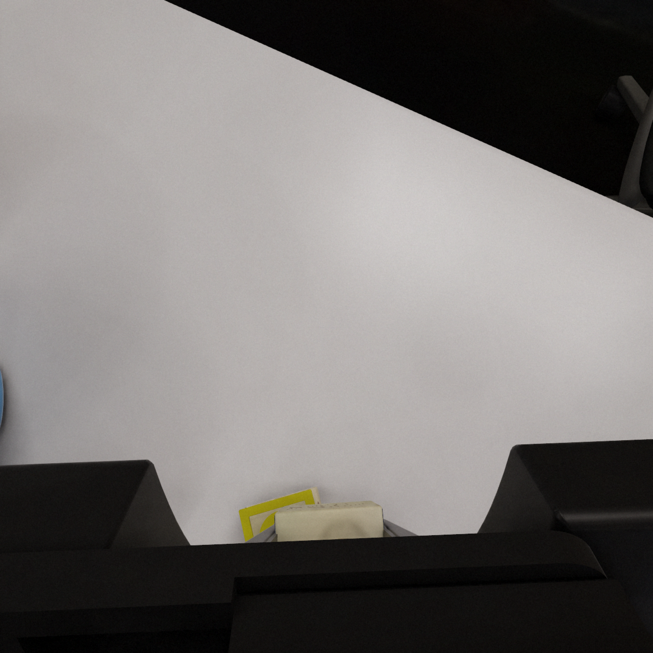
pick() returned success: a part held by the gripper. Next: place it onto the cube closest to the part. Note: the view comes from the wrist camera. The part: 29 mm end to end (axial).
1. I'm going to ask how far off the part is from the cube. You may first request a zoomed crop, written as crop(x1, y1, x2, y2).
crop(210, 353, 510, 653)
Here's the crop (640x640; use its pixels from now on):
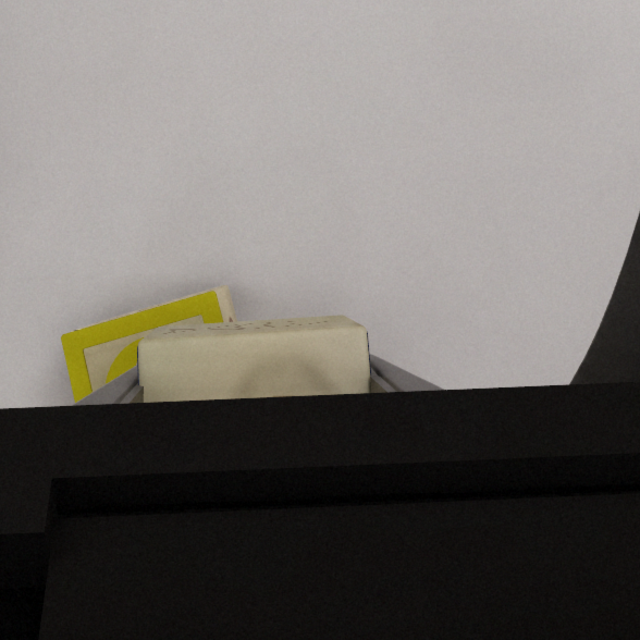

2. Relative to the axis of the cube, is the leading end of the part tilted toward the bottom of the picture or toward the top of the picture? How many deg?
1 degree down

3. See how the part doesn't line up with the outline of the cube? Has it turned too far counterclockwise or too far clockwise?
clockwise

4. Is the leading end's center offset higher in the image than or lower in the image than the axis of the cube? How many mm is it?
1 mm higher

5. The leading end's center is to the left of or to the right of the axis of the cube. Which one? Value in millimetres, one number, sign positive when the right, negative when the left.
20

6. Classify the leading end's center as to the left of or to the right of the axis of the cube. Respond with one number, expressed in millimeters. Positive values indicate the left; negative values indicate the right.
-20

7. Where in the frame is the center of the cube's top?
[157, 395]

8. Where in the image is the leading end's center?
[257, 424]

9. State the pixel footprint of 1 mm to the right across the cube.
5.6

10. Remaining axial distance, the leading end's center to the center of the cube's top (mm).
Hard to tell from nearly end-on: probably 21 to 43 mm. A side view would settle it.

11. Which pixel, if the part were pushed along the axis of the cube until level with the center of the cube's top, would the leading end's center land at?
[267, 393]
